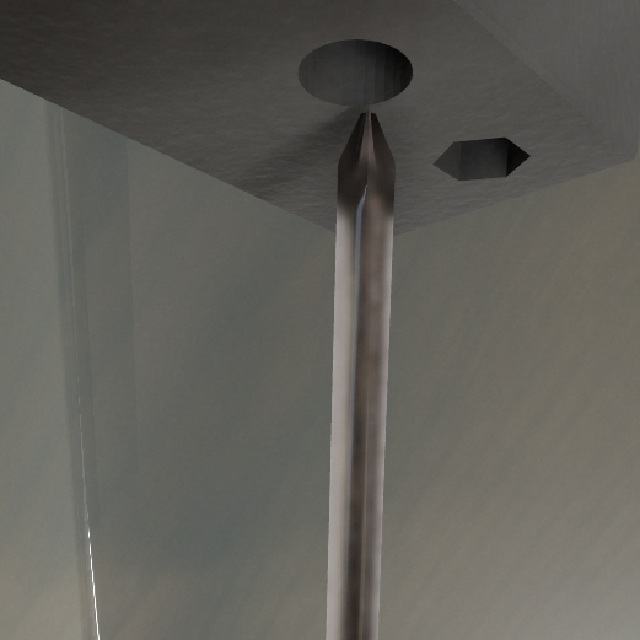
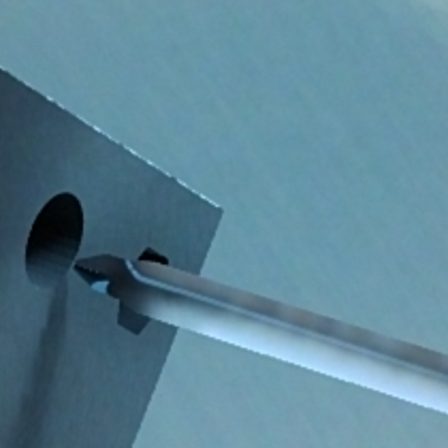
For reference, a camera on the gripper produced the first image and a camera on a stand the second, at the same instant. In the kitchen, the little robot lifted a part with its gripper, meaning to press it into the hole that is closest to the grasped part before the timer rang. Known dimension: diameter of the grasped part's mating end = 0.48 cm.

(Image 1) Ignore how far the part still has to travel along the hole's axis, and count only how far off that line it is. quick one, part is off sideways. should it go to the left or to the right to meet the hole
to the left
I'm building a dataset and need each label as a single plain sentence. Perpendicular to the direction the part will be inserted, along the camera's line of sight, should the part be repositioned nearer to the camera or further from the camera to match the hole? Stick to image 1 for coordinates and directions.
It should be repositioned nearer to the camera.
